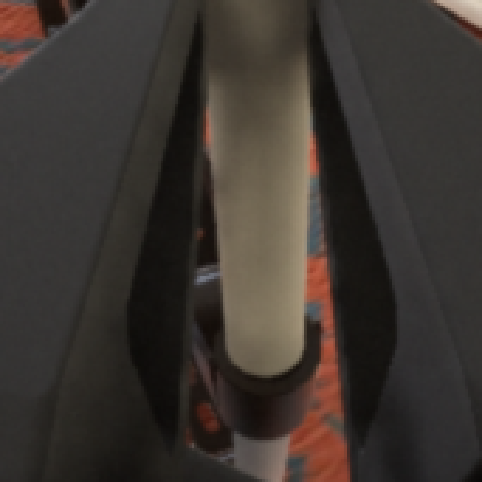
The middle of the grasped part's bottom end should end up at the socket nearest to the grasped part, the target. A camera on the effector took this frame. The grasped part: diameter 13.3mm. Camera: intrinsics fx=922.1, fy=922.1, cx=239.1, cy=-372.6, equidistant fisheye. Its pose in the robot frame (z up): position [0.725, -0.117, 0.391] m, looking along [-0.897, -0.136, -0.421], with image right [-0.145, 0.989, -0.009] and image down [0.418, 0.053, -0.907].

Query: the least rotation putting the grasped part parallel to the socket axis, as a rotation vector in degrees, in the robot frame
[-2, 8, 0]
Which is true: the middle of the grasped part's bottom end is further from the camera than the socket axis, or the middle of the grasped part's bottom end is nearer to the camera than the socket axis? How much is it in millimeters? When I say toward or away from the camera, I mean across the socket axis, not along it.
Further, 0.1 mm
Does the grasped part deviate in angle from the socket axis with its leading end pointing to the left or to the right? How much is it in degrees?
Right, 2°
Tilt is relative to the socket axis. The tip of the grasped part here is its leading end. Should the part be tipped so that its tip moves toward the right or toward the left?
Its tip should move toward the left.
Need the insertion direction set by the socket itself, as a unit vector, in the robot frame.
[0.00, 0.00, -1.00]
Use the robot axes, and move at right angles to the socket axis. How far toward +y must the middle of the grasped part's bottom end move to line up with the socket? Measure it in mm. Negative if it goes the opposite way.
0.4
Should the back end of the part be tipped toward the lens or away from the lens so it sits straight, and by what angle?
Toward the lens, 9°
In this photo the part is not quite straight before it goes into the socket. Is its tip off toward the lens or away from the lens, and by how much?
Toward the lens, 9°
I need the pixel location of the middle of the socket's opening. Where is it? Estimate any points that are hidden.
[267, 348]
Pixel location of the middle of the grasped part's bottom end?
[265, 345]
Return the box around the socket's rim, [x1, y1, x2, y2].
[229, 317, 305, 381]
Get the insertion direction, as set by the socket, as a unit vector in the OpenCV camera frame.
[0.01, 0.91, 0.42]
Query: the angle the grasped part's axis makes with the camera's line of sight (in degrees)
29°
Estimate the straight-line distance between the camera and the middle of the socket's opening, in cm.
18.0 cm
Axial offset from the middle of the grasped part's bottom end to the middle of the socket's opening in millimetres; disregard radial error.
1.7 mm
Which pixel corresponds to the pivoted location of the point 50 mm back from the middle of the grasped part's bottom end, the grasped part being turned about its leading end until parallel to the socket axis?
[269, 223]
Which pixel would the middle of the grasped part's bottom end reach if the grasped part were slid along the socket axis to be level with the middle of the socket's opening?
[265, 348]
